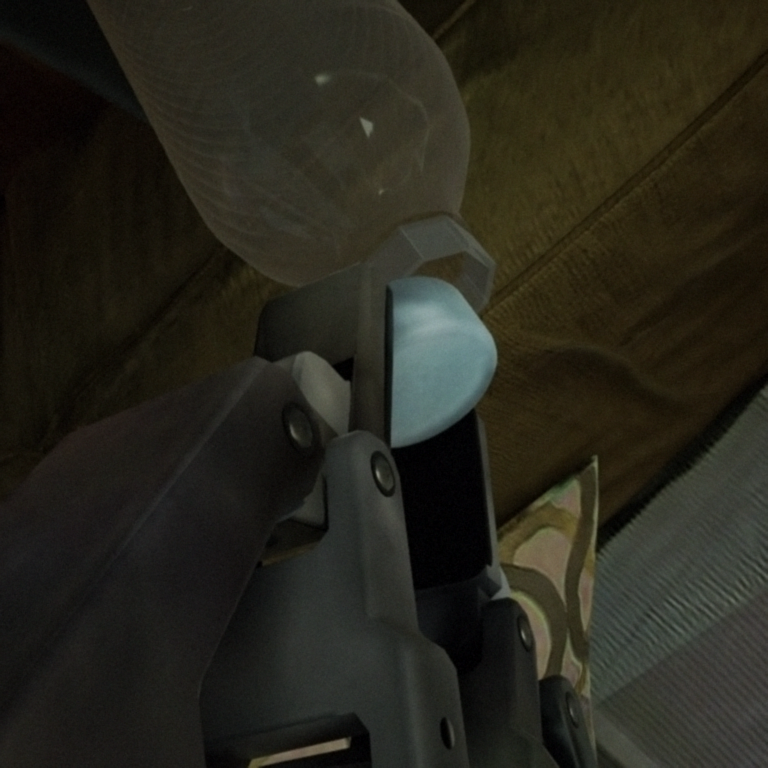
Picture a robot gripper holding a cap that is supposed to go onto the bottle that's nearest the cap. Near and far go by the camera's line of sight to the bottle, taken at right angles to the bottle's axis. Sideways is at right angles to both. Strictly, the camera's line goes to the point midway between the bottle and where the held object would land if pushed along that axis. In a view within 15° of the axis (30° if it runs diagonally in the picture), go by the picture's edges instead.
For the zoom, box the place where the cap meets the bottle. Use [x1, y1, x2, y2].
[160, 130, 520, 490]
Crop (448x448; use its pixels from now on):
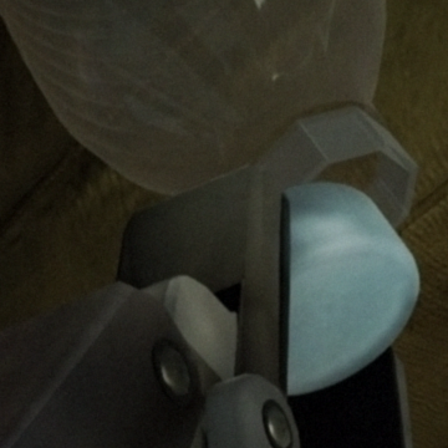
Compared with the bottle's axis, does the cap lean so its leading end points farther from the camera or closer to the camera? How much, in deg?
0.5° farther
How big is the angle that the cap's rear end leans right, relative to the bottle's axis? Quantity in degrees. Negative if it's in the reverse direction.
-0.5
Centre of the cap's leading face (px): (288, 264)
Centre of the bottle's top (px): (347, 211)
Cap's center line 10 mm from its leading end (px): (318, 312)
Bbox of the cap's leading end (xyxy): [190, 180, 381, 339]
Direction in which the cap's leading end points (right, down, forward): [-0.41, -0.69, 0.60]
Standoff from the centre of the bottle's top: 4.1 mm
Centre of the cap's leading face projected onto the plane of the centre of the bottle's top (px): (276, 245)
